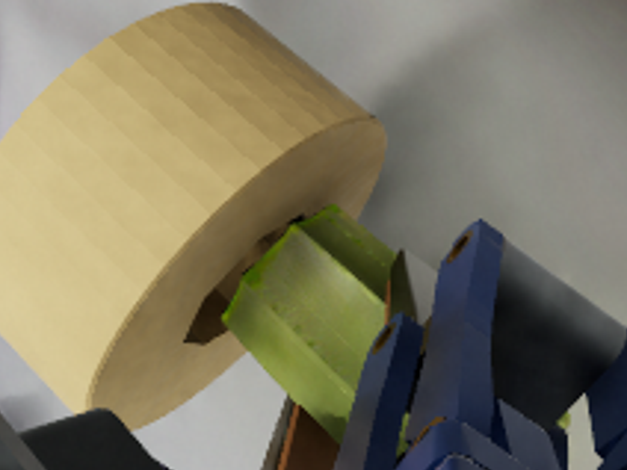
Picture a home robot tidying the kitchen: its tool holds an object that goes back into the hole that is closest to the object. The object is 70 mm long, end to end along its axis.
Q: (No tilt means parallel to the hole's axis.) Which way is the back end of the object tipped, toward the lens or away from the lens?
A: Toward the lens

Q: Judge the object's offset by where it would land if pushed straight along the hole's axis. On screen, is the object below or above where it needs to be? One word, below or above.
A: above

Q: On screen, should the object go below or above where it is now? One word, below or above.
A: below
